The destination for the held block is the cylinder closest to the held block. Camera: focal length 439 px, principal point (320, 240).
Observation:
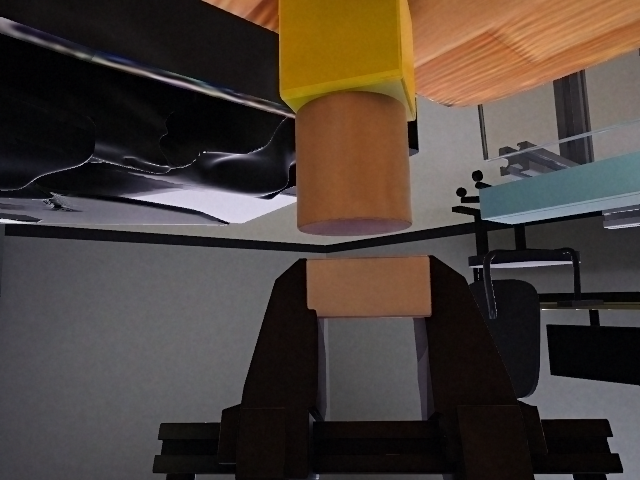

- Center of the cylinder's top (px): (354, 228)
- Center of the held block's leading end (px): (367, 263)
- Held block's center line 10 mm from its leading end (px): (368, 300)
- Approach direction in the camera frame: [-0.02, -0.99, 0.13]
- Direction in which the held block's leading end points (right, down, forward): [-0.01, -0.99, 0.17]
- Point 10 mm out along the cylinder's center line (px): (355, 268)
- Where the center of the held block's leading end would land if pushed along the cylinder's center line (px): (365, 234)

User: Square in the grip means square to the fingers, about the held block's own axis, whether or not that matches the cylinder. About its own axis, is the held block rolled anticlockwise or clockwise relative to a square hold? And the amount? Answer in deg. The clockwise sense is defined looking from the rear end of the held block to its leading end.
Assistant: 2 degrees anticlockwise

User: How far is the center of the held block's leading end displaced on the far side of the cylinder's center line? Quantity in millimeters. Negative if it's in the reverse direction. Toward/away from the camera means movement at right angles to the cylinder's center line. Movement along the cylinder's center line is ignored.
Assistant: 11

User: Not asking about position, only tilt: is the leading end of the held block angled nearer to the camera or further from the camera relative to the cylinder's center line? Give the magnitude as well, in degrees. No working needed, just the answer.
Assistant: 3 degrees further

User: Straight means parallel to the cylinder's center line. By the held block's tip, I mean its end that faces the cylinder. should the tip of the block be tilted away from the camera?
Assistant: no

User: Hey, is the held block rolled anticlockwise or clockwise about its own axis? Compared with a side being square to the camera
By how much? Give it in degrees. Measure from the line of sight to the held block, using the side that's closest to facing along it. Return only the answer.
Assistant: 0 degrees

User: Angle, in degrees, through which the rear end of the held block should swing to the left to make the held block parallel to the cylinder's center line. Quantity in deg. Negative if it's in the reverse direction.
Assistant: 0
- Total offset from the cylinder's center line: 11 mm
